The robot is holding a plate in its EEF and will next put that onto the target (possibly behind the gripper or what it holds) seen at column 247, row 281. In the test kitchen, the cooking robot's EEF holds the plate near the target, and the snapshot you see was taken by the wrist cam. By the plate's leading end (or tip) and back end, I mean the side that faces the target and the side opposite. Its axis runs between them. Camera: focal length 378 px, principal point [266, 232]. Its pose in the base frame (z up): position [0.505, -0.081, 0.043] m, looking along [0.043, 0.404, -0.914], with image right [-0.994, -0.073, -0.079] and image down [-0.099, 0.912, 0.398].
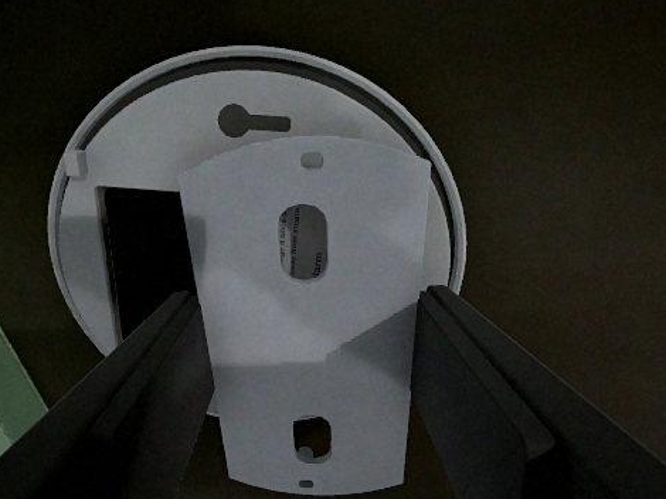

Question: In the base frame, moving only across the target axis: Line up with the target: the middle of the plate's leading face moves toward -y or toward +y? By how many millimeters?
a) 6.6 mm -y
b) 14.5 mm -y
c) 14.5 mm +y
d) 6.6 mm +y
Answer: a
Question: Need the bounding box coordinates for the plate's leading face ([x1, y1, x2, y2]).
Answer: [297, 178, 322, 452]
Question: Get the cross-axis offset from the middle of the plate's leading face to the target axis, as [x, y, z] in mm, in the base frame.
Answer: [15.0, -6.6, 0.0]
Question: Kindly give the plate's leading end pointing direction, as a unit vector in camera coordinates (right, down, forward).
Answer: [0.08, -0.39, 0.92]
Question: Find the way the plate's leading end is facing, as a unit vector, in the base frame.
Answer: [-0.01, 0.01, -1.00]
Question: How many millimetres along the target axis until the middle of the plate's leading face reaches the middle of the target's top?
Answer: 10.4 mm
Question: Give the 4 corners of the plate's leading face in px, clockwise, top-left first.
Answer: [300, 178], [322, 178], [312, 452], [297, 451]
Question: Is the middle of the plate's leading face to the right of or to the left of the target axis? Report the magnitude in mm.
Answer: Right, 15.0 mm
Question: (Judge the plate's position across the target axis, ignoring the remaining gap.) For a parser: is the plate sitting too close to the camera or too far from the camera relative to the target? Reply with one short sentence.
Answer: It is too far from the camera.
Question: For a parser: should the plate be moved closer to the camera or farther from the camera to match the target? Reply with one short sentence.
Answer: It should be moved closer to the camera.
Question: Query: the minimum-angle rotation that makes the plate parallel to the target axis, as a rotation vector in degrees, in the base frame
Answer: [-1, 0, 0]
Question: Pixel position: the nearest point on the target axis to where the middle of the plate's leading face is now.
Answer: [241, 305]
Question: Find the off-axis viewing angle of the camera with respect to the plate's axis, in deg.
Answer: 38°
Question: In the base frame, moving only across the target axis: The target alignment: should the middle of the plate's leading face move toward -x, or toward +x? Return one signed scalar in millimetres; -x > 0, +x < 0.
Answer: -15.0
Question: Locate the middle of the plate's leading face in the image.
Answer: [307, 338]
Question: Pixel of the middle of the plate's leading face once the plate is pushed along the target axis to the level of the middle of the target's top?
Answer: [306, 310]
